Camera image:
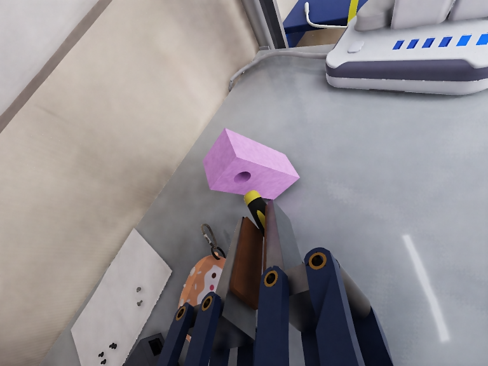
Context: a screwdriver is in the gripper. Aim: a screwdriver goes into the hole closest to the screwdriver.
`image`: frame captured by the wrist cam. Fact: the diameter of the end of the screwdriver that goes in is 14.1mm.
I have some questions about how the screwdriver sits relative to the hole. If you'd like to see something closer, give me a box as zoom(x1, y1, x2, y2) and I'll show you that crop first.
zoom(200, 150, 300, 250)
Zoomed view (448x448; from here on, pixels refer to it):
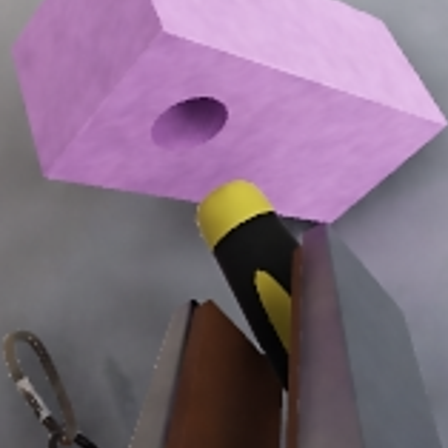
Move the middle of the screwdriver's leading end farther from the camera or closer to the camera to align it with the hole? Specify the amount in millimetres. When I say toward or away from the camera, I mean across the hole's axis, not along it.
closer, 3.6 mm
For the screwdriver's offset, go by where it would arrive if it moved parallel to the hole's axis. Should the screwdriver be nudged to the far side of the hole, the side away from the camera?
No
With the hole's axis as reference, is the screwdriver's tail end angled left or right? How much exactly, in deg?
right, 10°
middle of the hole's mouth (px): (189, 124)
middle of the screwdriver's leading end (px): (218, 192)
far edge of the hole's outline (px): (198, 145)
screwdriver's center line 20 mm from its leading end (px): (276, 284)
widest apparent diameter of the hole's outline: 81 px
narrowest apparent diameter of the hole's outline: 47 px
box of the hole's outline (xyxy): [151, 97, 228, 150]
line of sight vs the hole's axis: 54°
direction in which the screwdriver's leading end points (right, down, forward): [-0.49, -0.77, 0.40]
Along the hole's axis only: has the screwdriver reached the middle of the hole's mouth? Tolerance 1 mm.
no
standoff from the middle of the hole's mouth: 14.2 mm
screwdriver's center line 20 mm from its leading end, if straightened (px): (256, 287)
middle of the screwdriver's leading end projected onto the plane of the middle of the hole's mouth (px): (195, 134)
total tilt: 14°
